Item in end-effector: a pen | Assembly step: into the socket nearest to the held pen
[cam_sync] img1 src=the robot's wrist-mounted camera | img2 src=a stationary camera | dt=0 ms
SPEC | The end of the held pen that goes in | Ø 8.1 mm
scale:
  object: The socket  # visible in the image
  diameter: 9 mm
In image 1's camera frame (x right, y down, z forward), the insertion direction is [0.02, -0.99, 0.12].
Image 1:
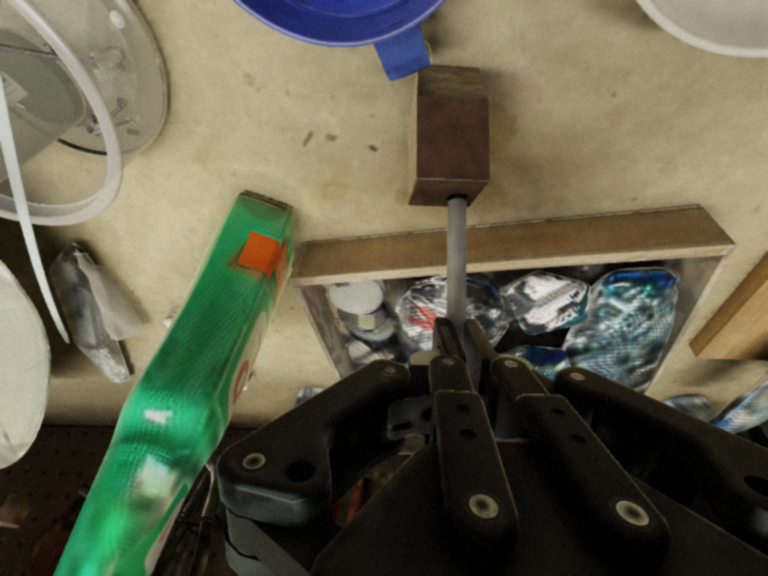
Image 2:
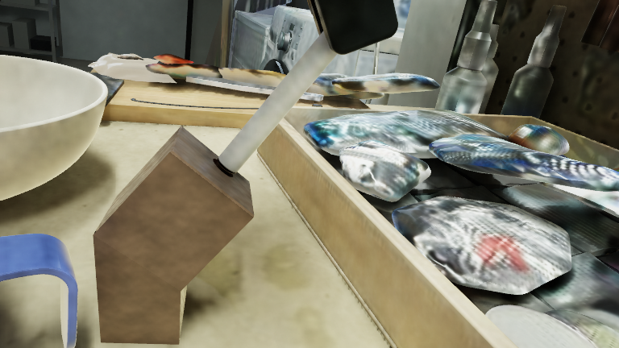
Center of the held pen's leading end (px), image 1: (457, 199)
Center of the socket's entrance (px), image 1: (457, 197)
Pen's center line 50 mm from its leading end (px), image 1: (456, 312)
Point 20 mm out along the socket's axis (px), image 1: (457, 242)
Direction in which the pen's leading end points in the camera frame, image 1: [0.04, -0.98, 0.19]
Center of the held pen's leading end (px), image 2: (225, 166)
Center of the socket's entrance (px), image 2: (223, 167)
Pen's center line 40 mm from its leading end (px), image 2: (302, 76)
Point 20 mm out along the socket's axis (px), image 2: (263, 125)
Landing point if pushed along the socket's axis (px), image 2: (224, 168)
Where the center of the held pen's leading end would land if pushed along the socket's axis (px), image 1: (457, 197)

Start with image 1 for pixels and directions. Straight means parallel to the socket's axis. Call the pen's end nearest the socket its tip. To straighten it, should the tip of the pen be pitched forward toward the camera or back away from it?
The tip should be pitched forward toward the camera.

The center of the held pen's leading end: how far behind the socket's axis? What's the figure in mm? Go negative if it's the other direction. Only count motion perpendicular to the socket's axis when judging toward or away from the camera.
0.5
